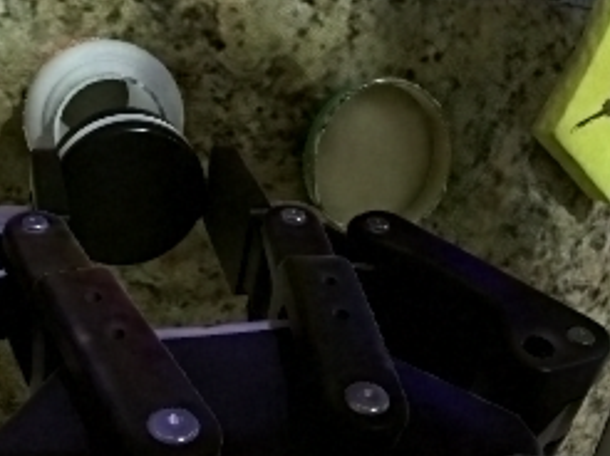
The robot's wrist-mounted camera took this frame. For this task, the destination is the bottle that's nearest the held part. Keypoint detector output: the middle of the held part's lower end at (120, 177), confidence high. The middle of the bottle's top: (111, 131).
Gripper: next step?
Tilt the held part's back end 5 degrees left and 13 degrees up in the image, pivoting on its leading end. Shift the held part 2 mm left and 11 mm up in the image. Then slide it straight on.

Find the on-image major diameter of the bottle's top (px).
115

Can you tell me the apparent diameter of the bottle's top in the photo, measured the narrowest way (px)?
111

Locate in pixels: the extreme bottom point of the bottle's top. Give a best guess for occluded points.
(110, 187)

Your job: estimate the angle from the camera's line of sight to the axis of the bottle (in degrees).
10

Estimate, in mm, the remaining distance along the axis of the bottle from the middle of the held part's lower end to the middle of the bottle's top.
Unclear when looking along the axis: probably 0 to 15 mm. A look from the side would settle it.

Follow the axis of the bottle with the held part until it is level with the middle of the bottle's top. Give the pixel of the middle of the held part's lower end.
(117, 171)
